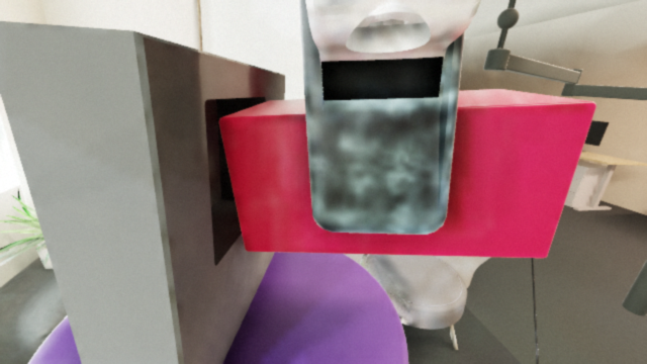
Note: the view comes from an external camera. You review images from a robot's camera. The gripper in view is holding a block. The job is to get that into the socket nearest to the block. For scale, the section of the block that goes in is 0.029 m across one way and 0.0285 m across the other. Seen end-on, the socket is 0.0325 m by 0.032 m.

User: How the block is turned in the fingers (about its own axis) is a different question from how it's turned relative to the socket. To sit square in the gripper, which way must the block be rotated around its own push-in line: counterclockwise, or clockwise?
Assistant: It must be rotated clockwise, by 6 degrees.
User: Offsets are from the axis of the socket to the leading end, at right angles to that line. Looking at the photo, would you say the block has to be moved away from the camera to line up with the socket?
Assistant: No
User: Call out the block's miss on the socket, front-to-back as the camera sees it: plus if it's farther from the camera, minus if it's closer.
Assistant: +2 mm
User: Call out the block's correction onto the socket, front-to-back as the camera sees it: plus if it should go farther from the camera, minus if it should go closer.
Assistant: -2 mm
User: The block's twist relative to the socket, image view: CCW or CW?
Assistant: CCW
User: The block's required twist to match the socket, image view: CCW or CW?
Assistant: CW
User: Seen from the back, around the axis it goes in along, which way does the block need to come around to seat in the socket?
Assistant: Clockwise
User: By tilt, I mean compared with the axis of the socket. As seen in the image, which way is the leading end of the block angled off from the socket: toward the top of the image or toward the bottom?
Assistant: bottom
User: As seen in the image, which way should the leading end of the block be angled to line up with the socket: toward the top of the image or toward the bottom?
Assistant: top
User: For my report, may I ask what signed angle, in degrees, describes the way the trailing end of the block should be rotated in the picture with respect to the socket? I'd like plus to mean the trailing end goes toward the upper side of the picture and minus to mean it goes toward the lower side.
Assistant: -7°
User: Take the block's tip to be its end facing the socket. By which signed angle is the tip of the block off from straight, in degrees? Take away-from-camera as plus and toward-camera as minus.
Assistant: +4°
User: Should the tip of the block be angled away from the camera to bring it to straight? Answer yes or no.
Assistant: no
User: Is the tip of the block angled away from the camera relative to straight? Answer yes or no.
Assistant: yes
